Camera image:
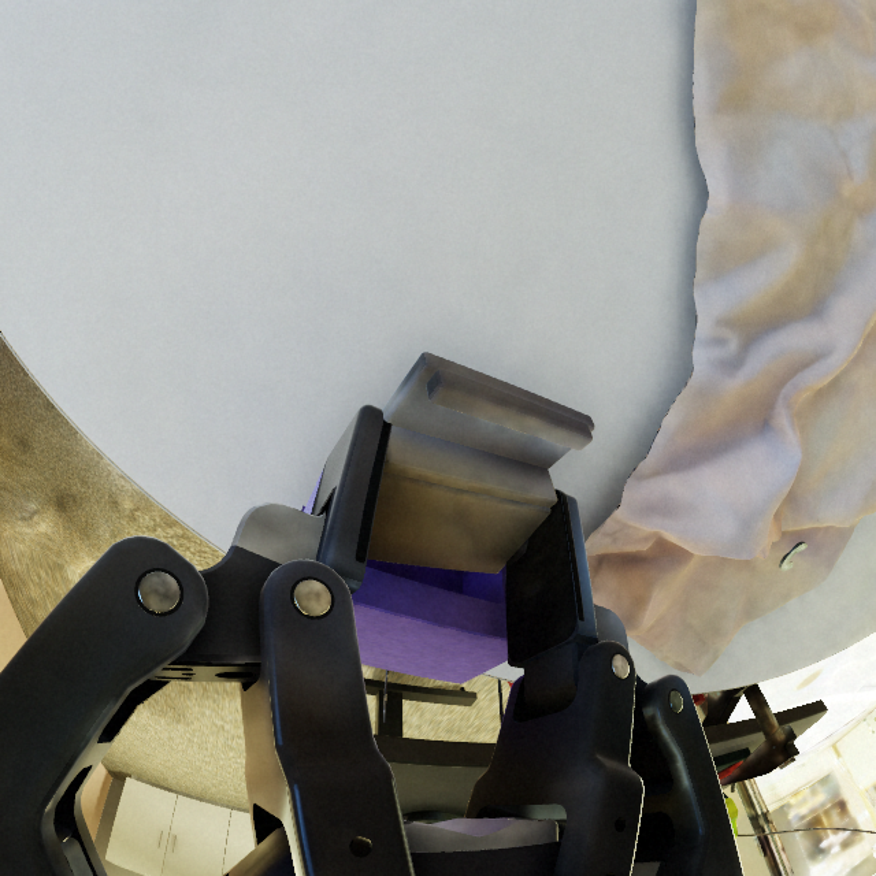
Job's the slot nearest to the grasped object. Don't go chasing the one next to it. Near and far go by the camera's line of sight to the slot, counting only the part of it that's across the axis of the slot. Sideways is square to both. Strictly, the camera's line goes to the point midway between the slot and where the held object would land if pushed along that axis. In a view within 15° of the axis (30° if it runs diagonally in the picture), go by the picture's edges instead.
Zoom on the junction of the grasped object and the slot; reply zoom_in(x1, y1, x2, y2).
zoom_in(260, 290, 630, 660)
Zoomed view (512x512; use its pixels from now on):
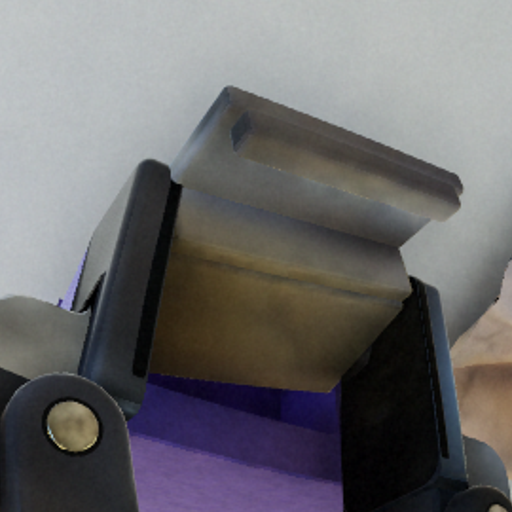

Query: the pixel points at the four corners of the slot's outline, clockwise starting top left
(133, 280), (332, 349), (337, 436), (115, 372)

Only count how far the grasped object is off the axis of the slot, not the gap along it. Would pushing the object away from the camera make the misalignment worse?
No

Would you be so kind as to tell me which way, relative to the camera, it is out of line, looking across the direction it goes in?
Toward the camera

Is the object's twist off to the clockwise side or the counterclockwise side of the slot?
counterclockwise

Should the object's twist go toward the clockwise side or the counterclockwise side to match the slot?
clockwise

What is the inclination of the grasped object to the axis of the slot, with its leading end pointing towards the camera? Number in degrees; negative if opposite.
-2

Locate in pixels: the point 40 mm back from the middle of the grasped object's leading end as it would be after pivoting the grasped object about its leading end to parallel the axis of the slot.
(350, 175)

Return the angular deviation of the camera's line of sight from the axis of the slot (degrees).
42°

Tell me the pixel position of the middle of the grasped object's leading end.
(219, 333)

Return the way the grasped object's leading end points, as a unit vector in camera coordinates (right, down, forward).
[-0.51, 0.59, 0.63]

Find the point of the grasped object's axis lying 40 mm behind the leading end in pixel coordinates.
(365, 195)

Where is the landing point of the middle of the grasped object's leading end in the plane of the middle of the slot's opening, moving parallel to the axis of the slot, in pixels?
(203, 352)

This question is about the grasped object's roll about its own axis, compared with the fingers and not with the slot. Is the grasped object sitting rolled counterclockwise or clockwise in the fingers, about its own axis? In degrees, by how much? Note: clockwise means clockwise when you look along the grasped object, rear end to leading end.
counterclockwise, 12°

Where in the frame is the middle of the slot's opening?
(236, 361)

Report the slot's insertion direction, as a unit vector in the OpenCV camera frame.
[-0.46, 0.65, 0.60]
